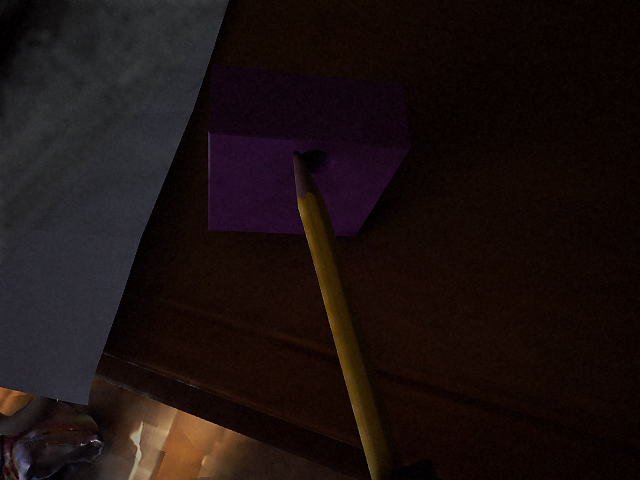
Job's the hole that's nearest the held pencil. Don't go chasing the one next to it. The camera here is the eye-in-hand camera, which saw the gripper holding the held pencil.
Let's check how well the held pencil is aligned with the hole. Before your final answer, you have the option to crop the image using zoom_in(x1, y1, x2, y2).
zoom_in(200, 100, 360, 260)
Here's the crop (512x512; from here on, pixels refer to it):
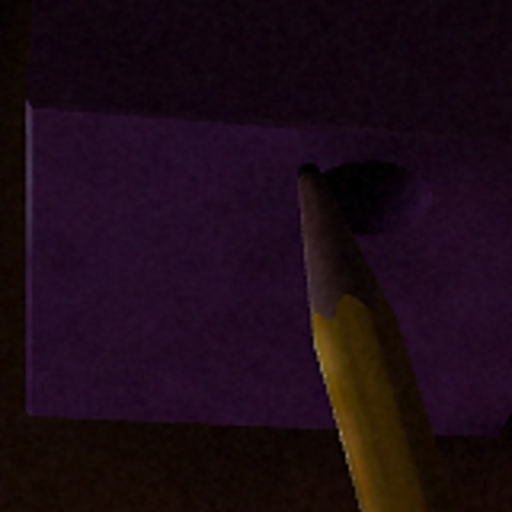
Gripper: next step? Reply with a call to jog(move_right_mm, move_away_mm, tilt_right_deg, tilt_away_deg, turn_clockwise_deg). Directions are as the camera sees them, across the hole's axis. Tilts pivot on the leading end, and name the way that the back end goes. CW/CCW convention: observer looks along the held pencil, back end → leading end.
jog(5.2, 8.5, -12, 3, 0)
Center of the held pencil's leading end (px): [306, 165]
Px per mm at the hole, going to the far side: 5.9
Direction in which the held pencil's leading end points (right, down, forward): [-0.24, -0.87, 0.43]
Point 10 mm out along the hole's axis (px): [370, 295]
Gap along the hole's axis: 2 mm
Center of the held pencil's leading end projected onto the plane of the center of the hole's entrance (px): [306, 148]
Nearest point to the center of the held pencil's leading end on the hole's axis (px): [367, 216]
